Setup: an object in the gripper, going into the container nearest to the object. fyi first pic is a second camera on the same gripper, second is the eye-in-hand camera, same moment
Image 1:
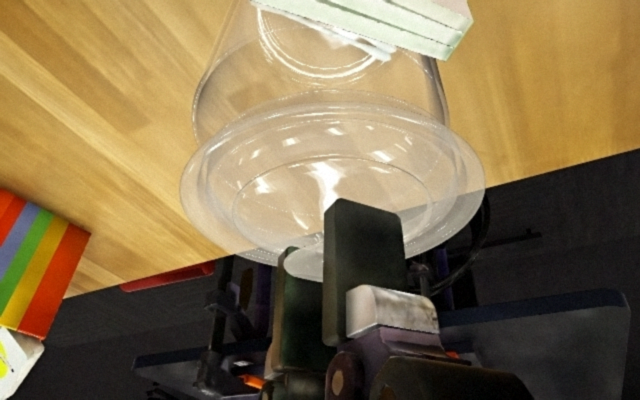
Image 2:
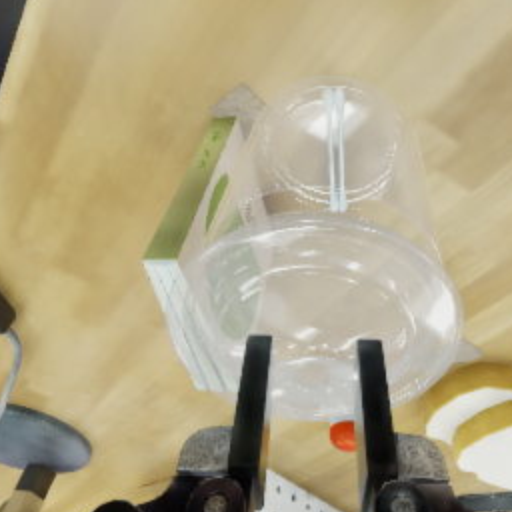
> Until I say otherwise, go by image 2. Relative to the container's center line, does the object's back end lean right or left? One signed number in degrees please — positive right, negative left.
3
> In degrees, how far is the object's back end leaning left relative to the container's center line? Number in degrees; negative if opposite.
-3
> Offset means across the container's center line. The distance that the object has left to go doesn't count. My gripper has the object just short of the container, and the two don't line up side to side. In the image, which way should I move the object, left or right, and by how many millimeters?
Right, 1.0 mm
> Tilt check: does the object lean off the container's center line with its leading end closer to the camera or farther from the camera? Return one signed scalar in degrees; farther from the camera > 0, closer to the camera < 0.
6
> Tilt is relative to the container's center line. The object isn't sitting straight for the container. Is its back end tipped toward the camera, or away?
Toward
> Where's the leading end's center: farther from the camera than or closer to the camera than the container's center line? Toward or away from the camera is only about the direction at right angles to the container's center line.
Closer
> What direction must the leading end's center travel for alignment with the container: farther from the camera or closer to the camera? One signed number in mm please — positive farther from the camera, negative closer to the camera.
4.7
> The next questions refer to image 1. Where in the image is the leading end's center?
[330, 182]
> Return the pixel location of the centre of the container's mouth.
[319, 142]
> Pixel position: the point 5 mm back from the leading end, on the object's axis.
[331, 194]
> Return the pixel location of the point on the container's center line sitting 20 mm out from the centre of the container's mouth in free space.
[316, 185]
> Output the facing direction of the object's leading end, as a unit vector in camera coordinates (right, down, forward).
[-0.01, -0.84, 0.54]
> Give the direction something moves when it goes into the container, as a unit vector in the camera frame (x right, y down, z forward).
[0.04, -0.78, 0.62]
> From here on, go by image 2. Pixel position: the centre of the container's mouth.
[320, 279]
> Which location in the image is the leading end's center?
[315, 309]
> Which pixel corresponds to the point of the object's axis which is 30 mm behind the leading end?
[313, 390]
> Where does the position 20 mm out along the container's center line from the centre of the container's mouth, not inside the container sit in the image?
[316, 325]
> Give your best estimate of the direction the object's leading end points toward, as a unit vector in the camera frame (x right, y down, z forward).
[0.02, -0.54, 0.84]
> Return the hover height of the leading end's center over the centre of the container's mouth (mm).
17.0 mm
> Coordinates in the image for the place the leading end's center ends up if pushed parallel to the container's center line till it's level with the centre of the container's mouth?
[319, 271]
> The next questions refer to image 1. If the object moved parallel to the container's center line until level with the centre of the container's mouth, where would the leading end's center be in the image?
[332, 146]
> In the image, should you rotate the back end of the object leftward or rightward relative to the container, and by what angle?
Leftward, 3°
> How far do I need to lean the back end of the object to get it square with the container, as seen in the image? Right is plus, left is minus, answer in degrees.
-3°
